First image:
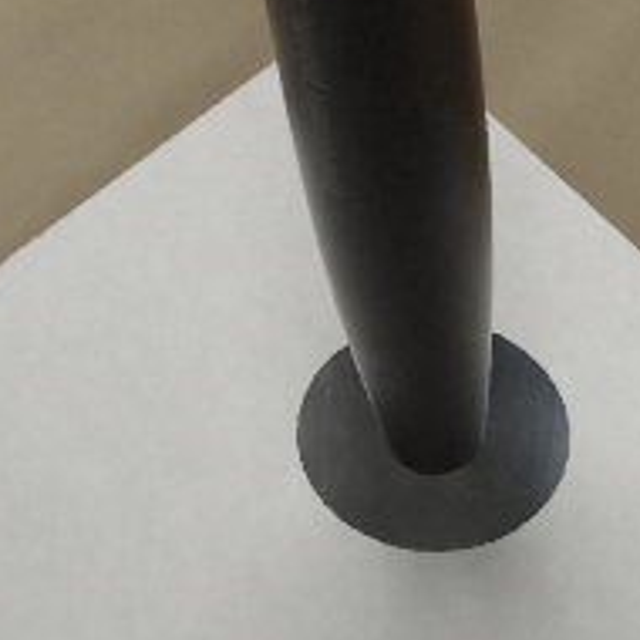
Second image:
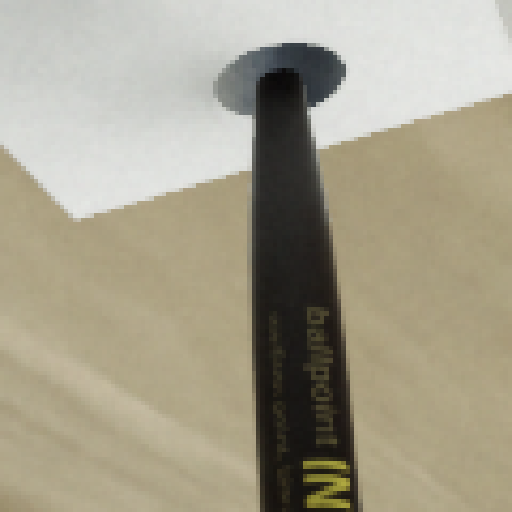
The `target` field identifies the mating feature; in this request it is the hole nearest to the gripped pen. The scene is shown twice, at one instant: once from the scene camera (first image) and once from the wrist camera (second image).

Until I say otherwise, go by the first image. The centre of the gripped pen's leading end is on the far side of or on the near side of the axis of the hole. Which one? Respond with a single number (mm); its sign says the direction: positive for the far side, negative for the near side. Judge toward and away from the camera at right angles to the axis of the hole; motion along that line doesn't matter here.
0.0

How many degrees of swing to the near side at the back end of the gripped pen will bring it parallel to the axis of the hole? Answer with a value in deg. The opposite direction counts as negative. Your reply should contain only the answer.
-2

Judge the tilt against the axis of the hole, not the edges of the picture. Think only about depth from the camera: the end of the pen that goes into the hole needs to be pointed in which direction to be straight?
Toward the camera

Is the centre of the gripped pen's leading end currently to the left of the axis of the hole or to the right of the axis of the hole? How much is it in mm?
0.1 mm right
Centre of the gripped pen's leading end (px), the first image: (435, 432)
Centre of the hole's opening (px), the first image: (433, 434)
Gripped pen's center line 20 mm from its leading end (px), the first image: (405, 234)
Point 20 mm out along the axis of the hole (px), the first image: (446, 226)
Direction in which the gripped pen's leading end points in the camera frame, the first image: [0.07, 0.49, 0.87]
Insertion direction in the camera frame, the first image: [-0.03, 0.52, 0.85]
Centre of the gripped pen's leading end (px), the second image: (278, 84)
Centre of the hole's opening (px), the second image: (279, 81)
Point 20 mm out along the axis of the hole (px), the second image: (288, 250)
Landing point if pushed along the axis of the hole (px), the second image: (278, 81)
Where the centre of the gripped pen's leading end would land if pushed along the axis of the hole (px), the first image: (435, 435)
